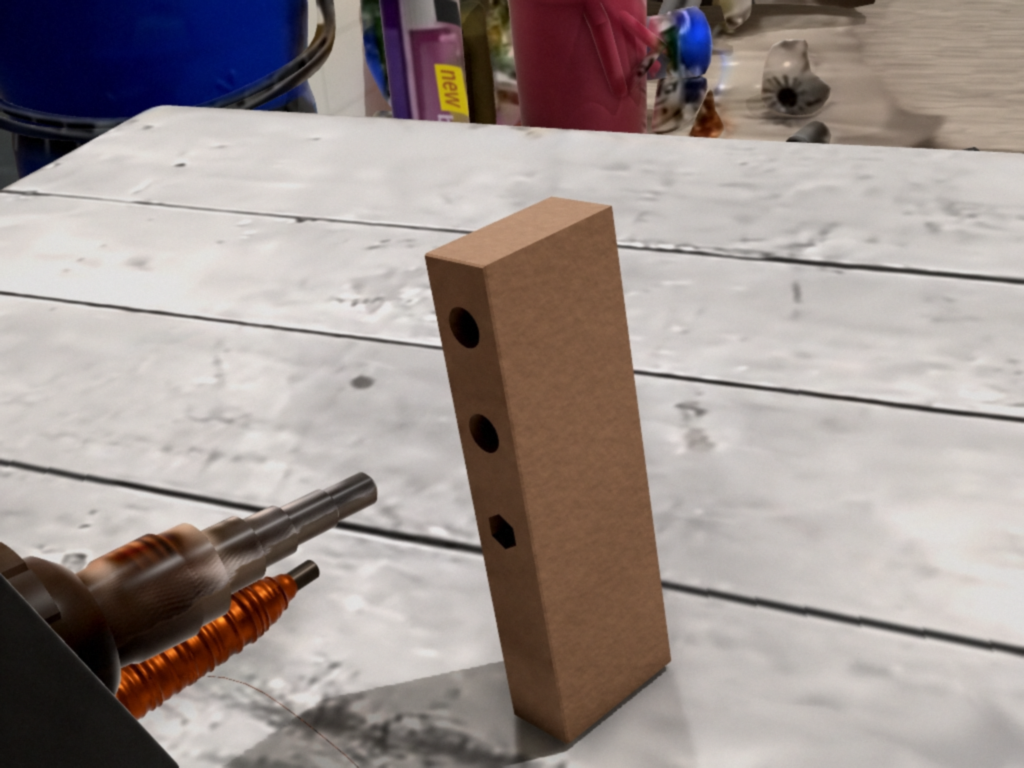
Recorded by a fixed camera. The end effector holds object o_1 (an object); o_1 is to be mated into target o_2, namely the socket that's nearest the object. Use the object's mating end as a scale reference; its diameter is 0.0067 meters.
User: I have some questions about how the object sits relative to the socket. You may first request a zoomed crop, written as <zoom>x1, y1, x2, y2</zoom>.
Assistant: <zoom>220, 280, 580, 640</zoom>
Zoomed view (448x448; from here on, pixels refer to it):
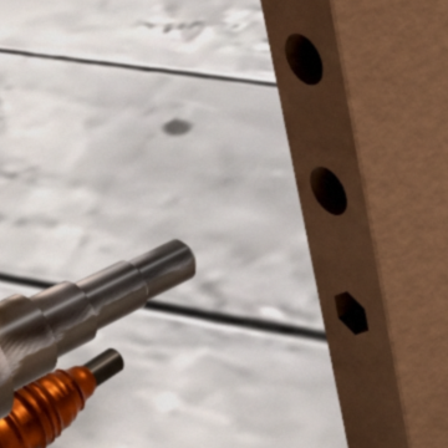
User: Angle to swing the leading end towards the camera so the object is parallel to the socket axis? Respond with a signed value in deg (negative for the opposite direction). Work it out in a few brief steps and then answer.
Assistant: If it were straight, the object would be seen about 62° from end-on
It's seen about 58° from end-on
Its tail end leans 62 - 58 = 4° nearer to the camera, so its leading end points further from the camera
Answer: 4
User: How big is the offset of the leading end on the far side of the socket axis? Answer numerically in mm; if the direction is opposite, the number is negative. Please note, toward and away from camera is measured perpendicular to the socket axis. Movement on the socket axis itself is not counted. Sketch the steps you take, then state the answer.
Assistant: Leading end at (185, 257), socket at (328, 191)
Gap along the axis ≈ 26.1 mm
Pushed straight in, it lands at (328, 176)
Its miss has a component of 6.9 px nearer to the camera
Scale that way ≈ 3.89 px/mm
Offset = 6.9 / 3.89 = 1.8 mm
Answer: -1.8
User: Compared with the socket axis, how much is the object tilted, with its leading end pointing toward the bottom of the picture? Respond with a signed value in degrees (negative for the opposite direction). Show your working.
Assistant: Leading end at (185, 257)
20 mm back along its center line: (62, 318)
If it were straight, that would be at (62, 327)
The difference has a component of 7.9 px toward the top of the picture
At about 7.98 px/mm, that's 7.9 / 7.98 = 1.0 mm
Its tail end leans asin(1.0 / 20) = 3° that way, so its leading end points toward the bottom of the picture
Answer: 3
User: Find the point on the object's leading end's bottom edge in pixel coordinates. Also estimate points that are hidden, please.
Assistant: (195, 276)
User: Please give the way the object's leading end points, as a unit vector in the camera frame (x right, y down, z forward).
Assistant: [0.70, -0.33, 0.63]
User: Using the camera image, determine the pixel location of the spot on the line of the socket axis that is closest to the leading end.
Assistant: (186, 272)
